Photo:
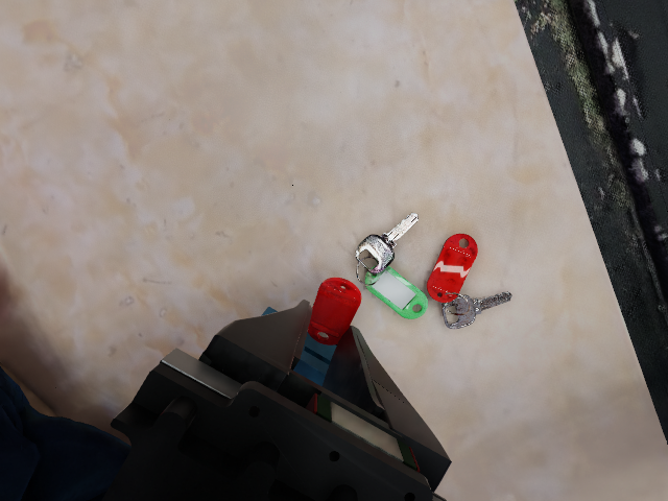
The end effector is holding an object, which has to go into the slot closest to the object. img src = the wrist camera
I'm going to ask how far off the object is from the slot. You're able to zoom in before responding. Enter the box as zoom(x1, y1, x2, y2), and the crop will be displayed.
zoom(220, 250, 380, 410)
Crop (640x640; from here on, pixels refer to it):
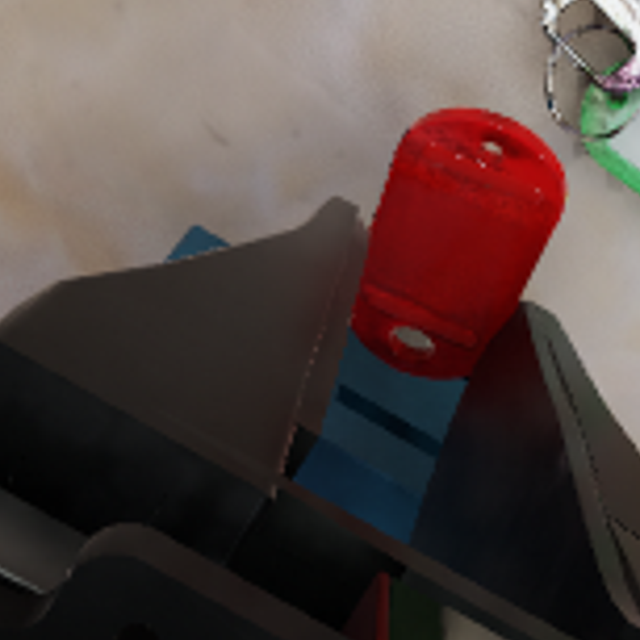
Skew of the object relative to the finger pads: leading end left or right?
Right
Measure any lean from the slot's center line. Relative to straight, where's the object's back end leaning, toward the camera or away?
It's leaning toward the camera.
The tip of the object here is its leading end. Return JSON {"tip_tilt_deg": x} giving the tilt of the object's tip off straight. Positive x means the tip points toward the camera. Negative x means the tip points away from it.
{"tip_tilt_deg": -19}
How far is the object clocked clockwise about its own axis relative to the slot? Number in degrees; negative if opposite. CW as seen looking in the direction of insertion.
0
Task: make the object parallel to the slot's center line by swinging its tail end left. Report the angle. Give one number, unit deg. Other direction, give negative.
-6
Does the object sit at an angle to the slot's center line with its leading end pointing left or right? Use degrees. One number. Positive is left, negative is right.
-6
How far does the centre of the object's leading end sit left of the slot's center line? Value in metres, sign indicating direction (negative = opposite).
0.006
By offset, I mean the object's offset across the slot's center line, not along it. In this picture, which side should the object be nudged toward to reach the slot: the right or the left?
It should be nudged toward the right.
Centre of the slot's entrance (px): (408, 432)
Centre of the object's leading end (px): (402, 365)
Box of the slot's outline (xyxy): [334, 384, 480, 482]
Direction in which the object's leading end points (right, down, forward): [-0.27, 0.77, 0.58]
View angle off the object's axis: 38°
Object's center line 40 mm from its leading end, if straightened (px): (544, 147)
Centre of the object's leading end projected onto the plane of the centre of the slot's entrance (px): (371, 411)
